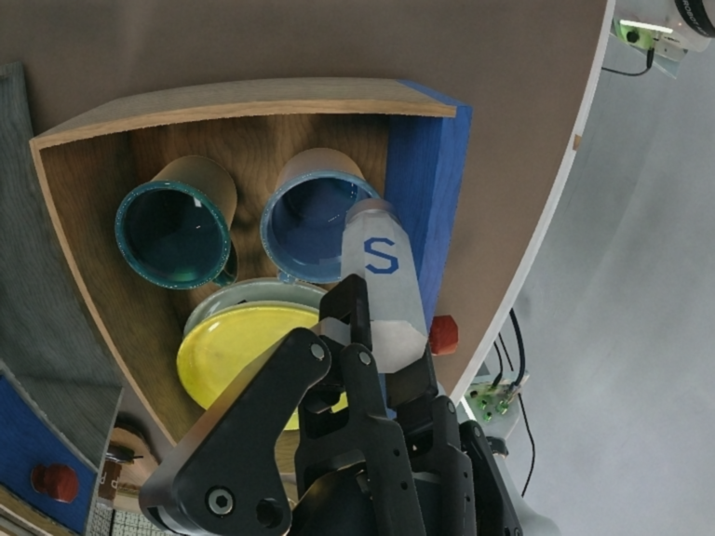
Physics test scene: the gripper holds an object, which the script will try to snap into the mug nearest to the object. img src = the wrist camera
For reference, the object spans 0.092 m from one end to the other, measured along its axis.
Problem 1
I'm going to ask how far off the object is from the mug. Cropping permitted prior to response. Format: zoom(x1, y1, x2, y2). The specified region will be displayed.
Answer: zoom(230, 10, 630, 410)
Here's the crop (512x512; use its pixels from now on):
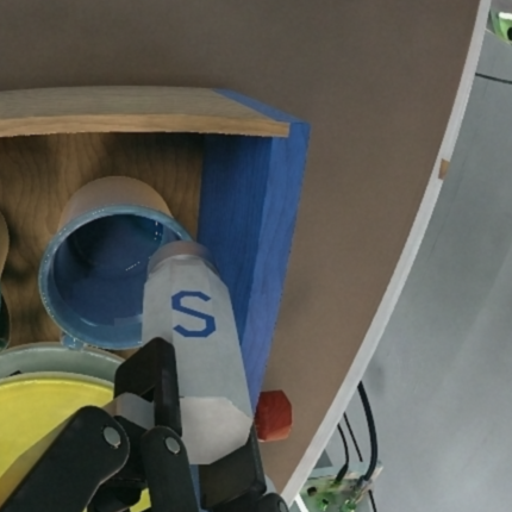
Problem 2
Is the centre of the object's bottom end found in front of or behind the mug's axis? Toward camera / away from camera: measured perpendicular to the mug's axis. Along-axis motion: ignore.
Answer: in front
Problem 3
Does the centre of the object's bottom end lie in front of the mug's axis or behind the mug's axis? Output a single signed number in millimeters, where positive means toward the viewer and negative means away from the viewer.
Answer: 2
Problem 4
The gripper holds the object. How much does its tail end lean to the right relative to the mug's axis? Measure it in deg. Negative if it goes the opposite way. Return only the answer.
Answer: -8
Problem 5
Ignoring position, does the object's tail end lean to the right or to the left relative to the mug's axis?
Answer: left
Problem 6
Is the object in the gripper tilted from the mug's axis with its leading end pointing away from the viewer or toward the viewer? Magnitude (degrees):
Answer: 3 degrees toward
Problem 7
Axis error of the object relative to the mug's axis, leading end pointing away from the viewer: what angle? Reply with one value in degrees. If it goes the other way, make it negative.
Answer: -3
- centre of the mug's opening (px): [121, 284]
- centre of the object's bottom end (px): [182, 269]
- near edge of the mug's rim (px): [102, 216]
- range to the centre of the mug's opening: 21.2 cm
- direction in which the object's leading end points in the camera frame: [-0.01, -0.64, 0.76]
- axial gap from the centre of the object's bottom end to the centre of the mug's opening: 3 mm
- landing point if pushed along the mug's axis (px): [181, 266]
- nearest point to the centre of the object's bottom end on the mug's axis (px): [122, 287]
